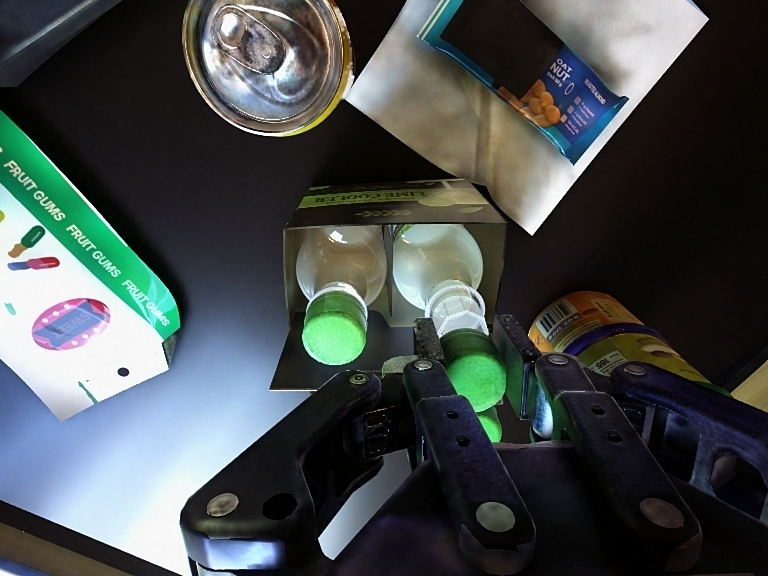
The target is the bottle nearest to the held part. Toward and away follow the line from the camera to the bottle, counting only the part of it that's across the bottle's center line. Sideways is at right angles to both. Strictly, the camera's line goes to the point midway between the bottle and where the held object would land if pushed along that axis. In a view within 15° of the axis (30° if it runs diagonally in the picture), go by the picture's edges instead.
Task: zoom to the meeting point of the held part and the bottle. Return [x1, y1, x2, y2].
[390, 300, 530, 440]
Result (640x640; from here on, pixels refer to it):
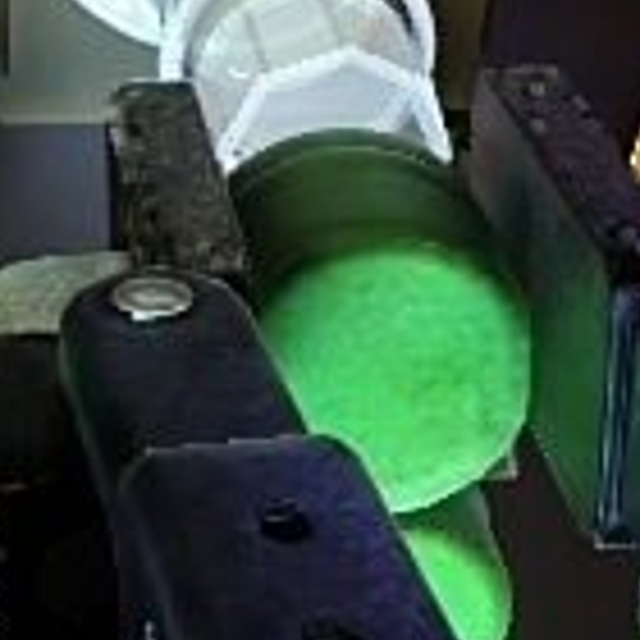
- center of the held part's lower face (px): (336, 270)
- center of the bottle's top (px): (334, 151)
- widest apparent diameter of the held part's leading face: 314 px
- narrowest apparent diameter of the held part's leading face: 277 px
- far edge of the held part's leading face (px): (384, 398)
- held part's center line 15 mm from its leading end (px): (370, 361)
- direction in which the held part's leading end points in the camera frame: [-0.01, -0.31, 0.95]
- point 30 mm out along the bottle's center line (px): (414, 356)
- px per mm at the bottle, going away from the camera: 9.7
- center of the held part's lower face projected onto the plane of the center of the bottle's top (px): (306, 187)
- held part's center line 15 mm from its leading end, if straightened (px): (375, 381)
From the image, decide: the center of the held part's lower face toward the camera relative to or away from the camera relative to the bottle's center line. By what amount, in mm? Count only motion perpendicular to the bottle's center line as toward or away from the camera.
away, 3 mm
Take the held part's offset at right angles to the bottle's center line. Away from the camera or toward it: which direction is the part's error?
Away from the camera.
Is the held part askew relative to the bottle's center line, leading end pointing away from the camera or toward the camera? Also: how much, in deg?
away, 7.0°
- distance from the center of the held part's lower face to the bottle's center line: 4 mm
